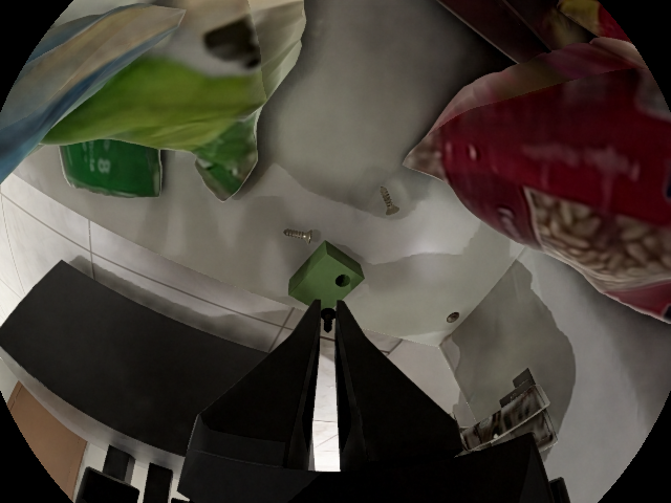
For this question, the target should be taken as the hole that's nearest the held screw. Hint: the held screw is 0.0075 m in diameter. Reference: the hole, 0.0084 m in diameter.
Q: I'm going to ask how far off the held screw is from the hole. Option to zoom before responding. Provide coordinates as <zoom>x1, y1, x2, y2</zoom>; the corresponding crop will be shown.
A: <zoom>280, 270, 390, 380</zoom>
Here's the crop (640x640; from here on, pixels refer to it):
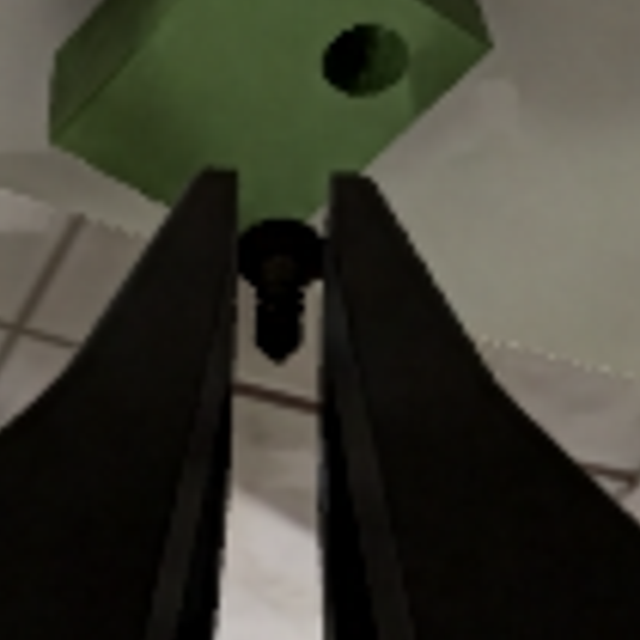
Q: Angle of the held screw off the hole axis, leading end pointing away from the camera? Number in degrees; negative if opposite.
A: 4.9
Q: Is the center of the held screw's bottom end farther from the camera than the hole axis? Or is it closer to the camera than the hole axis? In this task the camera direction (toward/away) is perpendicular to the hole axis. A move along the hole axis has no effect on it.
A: closer
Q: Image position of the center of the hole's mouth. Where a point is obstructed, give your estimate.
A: (365, 61)
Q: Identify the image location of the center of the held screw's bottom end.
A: (281, 251)
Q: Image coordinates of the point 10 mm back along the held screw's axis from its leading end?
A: (278, 338)
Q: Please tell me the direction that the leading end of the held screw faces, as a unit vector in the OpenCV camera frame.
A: [0.00, -0.45, 0.89]
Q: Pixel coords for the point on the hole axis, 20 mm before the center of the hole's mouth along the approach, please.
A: (396, 206)
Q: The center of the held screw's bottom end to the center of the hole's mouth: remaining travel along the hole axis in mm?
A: 24.9 mm
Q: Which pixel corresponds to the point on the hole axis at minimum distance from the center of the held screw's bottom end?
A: (405, 247)
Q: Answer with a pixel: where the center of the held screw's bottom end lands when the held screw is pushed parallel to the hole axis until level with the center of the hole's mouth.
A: (259, 62)
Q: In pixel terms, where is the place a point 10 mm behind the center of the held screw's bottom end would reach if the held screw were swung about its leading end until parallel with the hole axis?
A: (292, 344)
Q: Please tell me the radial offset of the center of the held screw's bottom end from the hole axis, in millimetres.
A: 10.0 mm
